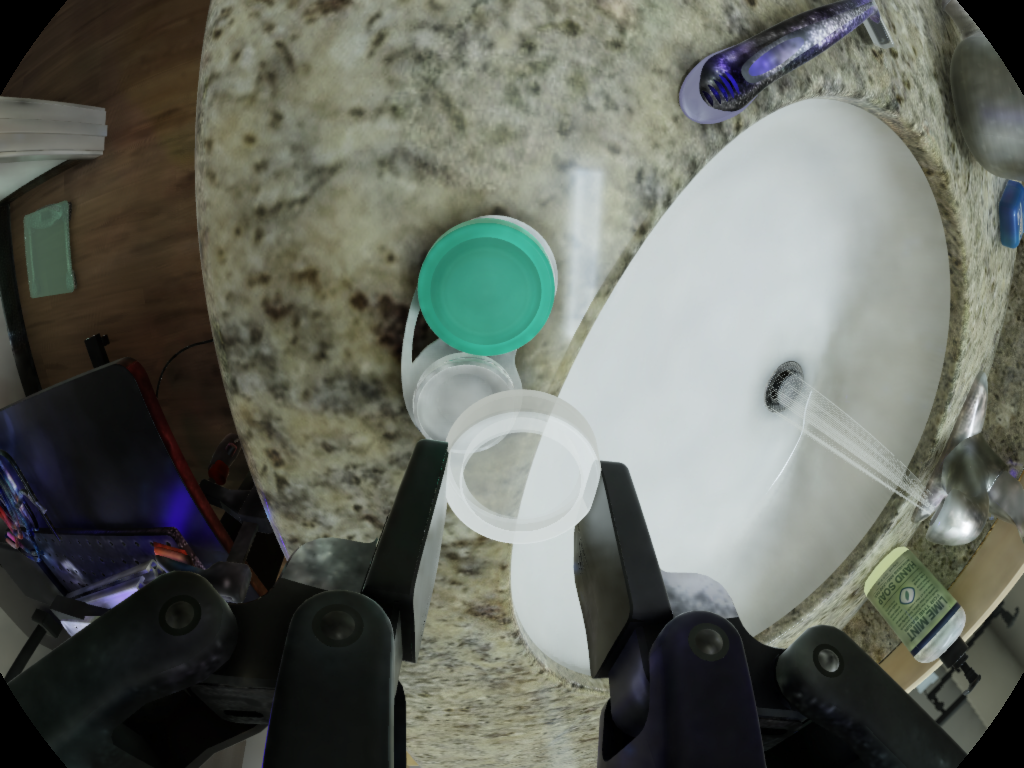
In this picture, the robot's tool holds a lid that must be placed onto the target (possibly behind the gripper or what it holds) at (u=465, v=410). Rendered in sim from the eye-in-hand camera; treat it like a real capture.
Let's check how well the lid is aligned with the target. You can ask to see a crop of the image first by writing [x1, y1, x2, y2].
[340, 310, 630, 600]
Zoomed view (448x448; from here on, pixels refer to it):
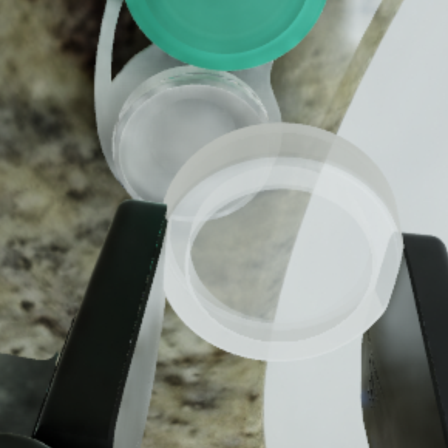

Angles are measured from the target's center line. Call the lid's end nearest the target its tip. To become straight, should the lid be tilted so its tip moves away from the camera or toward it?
It should be tilted so its tip moves toward the camera.

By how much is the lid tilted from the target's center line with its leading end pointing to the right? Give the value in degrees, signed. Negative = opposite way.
8
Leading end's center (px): (279, 235)
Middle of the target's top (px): (194, 155)
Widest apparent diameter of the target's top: 163 px
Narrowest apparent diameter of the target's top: 144 px
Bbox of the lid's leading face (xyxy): [160, 121, 397, 329]
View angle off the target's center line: 28°
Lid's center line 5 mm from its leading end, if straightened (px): (286, 257)
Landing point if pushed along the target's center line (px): (255, 149)
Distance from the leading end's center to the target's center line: 10.1 mm
